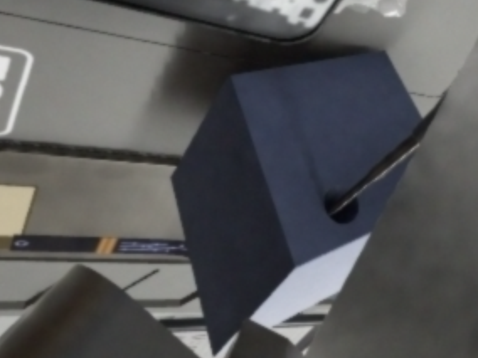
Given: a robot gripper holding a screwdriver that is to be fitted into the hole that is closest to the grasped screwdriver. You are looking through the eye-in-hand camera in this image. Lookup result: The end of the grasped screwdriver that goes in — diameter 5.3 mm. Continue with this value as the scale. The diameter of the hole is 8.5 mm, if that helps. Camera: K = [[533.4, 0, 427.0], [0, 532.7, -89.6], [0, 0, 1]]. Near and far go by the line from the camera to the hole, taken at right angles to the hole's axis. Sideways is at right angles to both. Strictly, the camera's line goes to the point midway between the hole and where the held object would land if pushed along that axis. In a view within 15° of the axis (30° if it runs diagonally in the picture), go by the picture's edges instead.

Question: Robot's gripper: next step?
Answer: Swing the screwdriver's tail end 7° left and 11° towards the camera, pivoting on its leading end. Move the screwdriver 4.0 mm away from the camera. Then push it straight in.
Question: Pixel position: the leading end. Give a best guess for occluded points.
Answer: x=328, y=213
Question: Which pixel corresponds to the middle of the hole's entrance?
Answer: x=341, y=204
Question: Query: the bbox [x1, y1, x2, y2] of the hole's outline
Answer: [324, 185, 358, 223]
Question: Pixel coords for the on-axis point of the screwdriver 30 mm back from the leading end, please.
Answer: x=419, y=136
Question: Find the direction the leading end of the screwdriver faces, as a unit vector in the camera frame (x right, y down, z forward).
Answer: [-0.66, 0.68, 0.30]
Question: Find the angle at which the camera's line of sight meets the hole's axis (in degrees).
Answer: 36°
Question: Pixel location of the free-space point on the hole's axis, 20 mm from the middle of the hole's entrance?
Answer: x=383, y=156
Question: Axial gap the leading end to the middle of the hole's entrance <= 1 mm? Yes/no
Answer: yes
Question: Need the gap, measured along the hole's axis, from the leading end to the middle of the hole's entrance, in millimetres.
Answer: 0.3 mm
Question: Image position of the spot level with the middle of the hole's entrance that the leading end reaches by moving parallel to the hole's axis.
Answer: x=328, y=213
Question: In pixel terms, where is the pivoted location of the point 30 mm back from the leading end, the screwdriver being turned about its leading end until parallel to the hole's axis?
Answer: x=394, y=138
